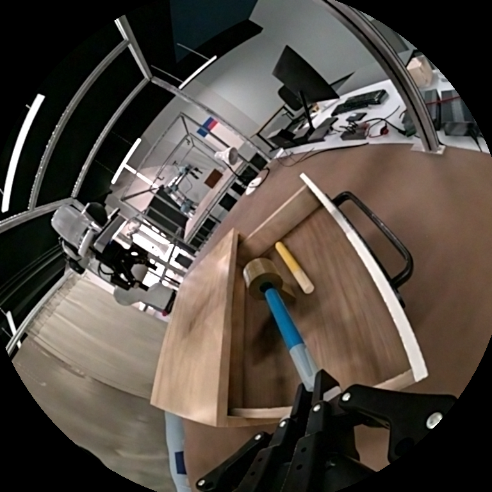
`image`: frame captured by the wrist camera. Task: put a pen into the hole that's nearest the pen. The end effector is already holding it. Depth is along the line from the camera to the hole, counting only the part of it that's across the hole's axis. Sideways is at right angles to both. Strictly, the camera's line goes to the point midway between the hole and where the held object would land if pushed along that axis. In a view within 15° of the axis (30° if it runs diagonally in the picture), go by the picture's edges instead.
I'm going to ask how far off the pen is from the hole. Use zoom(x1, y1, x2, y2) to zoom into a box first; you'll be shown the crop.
zoom(220, 260, 320, 360)
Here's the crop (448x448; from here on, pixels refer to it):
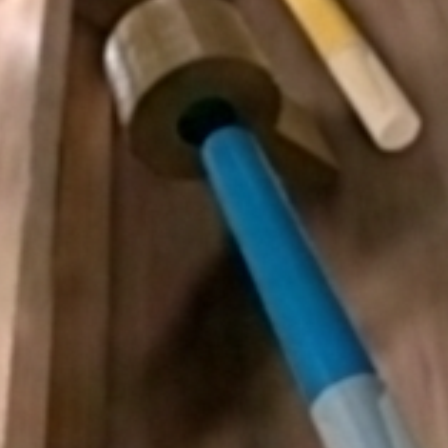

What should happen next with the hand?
Swing the pen's rear end 7° farther from the camera, pivoting on its leading end. Shift the pen 2.4 mm left. Then guide it straight in.
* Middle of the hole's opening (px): (206,121)
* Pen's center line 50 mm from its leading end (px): (282,264)
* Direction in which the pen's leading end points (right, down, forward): [-0.15, -0.33, 0.93]
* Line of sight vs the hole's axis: 43°
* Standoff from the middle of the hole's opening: 11.2 mm
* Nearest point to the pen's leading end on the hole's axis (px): (217,147)
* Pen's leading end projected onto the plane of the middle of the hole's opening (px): (214,119)
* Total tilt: 7°
